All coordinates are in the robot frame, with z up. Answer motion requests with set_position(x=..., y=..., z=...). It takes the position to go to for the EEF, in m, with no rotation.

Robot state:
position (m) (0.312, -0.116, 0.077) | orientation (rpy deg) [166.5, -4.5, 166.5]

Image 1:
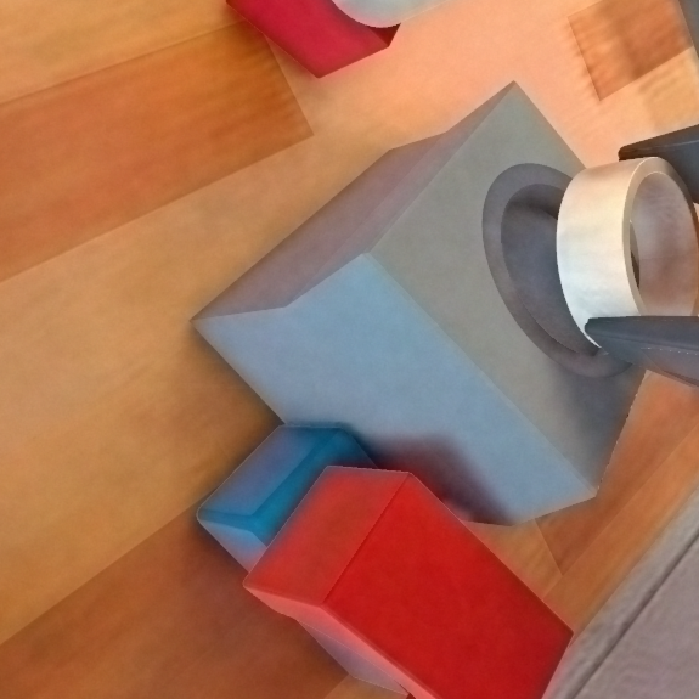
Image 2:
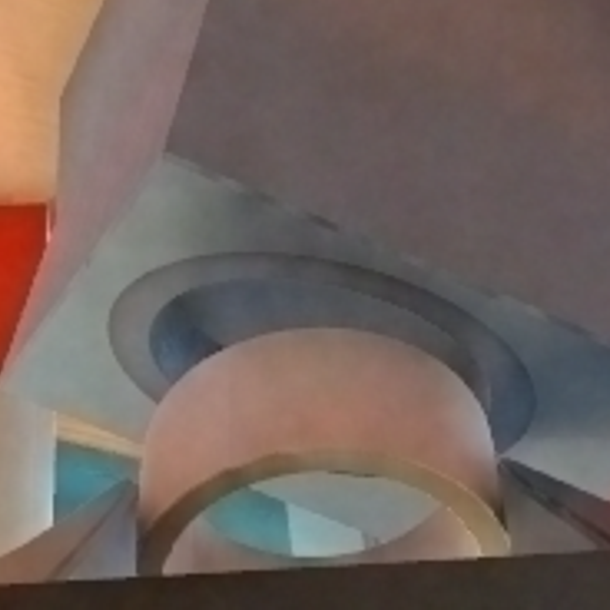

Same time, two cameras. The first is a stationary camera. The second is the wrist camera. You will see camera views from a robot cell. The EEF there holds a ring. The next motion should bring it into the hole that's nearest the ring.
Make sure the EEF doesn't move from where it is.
set_position(x=0.312, y=-0.116, z=0.077)
